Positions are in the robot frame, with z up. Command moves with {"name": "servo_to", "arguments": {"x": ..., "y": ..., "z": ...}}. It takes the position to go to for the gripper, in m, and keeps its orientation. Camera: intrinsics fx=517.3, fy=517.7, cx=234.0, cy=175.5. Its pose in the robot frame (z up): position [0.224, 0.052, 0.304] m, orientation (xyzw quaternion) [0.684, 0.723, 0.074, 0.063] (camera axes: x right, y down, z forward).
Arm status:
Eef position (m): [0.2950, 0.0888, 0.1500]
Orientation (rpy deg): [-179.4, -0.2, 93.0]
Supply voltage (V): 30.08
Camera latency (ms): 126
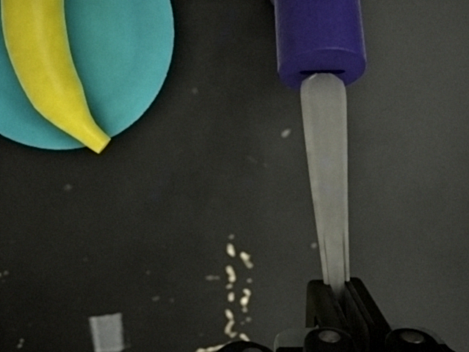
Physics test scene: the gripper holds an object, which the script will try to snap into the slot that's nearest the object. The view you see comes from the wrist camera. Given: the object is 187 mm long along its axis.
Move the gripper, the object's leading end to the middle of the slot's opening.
{"name": "servo_to", "arguments": {"x": 0.2943, "y": 0.0889, "z": 0.1490}}
